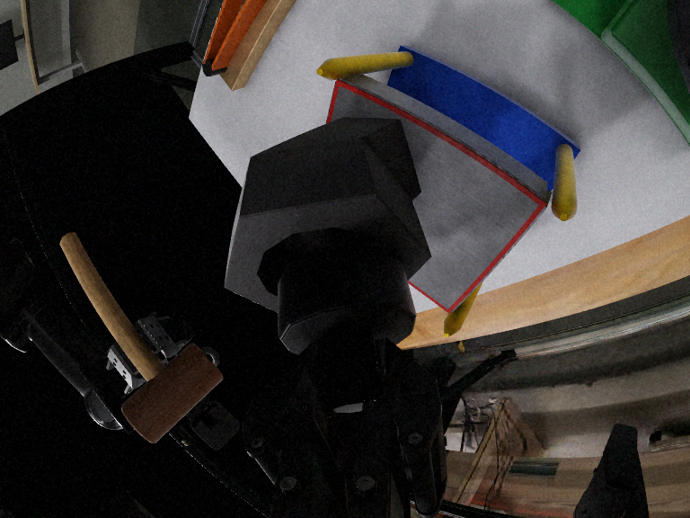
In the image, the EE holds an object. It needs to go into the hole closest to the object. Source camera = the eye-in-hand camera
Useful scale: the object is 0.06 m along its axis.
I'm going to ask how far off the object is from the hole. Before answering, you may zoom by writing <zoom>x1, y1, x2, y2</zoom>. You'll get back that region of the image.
<zoom>160, 180, 450, 470</zoom>
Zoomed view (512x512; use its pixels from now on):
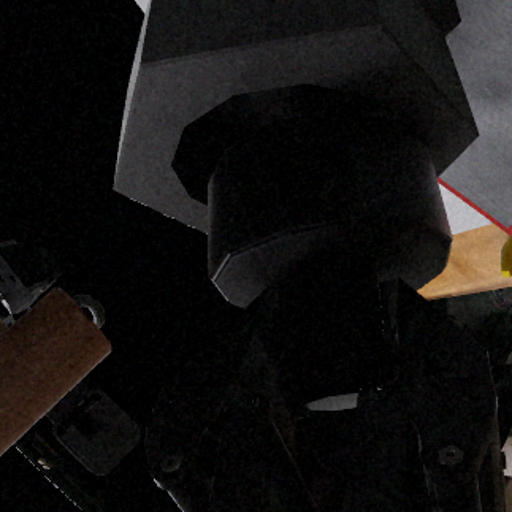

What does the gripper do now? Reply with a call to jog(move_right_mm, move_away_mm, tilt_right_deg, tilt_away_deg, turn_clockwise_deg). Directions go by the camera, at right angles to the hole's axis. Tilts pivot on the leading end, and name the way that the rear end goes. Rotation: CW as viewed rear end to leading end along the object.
jog(-7.3, -3.7, -1, 0, 0)
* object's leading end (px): (320, 177)
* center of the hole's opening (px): (291, 165)
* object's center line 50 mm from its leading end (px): (345, 359)
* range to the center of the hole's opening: 14.6 cm
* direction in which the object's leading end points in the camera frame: [-0.12, -0.79, 0.60]
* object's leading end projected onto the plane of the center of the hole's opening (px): (319, 170)
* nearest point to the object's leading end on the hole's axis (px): (292, 172)
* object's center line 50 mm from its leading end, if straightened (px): (343, 360)
